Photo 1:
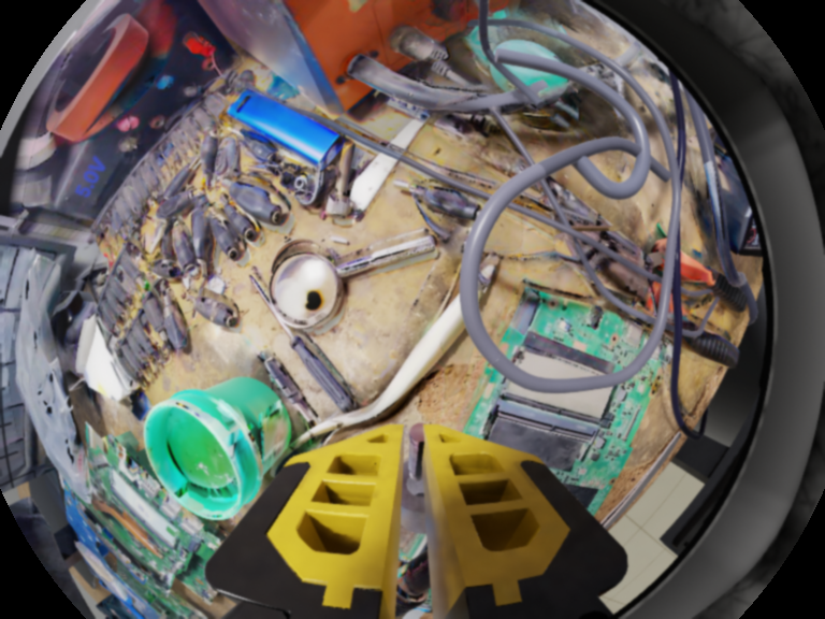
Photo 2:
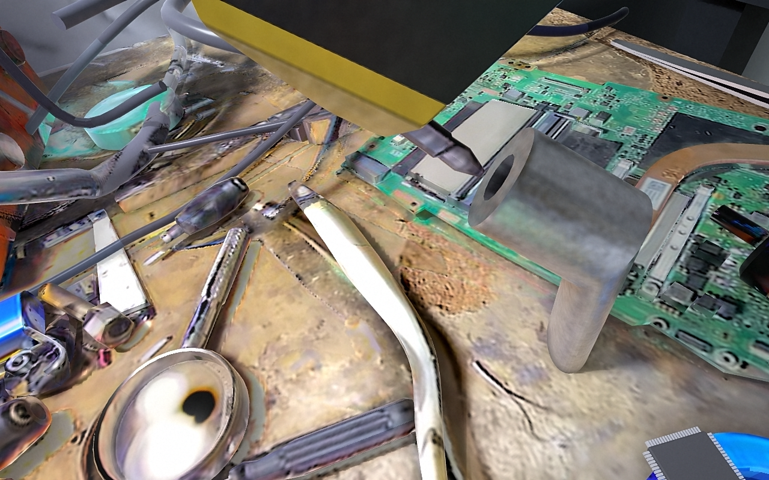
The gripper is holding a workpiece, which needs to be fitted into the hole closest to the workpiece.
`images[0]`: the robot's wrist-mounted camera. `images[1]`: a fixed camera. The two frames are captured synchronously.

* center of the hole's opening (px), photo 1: (421, 483)
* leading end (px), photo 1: (417, 479)
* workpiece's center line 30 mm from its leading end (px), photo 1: (420, 443)
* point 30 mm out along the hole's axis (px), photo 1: (419, 443)
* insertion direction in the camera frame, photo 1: [0.04, 0.85, 0.52]
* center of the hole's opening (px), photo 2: (498, 177)
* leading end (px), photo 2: (481, 173)
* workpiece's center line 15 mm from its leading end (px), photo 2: (427, 134)
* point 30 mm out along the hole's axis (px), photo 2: (382, 111)
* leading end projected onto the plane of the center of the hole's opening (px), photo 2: (497, 182)
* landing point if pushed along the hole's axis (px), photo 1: (417, 483)

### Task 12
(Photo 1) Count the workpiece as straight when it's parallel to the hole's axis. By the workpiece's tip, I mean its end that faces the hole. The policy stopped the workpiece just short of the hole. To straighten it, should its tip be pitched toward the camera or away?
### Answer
Its tip should be pitched toward the camera.

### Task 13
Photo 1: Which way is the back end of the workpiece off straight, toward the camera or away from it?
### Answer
Toward the camera, by 4.5°.

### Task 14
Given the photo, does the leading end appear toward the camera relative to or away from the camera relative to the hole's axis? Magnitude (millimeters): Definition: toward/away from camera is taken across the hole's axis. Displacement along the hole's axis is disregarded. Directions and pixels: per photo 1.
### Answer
away, 0.1 mm

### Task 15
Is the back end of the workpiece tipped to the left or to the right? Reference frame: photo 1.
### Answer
right

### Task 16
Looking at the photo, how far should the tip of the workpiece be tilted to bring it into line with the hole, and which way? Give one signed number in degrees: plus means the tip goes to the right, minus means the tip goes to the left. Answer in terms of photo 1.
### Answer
3.5°

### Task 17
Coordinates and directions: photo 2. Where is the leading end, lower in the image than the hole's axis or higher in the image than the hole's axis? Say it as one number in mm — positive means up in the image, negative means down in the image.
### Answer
-1.0

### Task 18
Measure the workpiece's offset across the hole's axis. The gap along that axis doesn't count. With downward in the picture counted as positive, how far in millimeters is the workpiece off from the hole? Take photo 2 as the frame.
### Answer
+1.0 mm

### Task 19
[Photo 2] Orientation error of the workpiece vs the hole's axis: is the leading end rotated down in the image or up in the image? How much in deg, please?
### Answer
down, 5.7°

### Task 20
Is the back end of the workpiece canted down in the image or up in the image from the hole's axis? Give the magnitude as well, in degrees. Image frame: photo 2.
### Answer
up, 5.7°
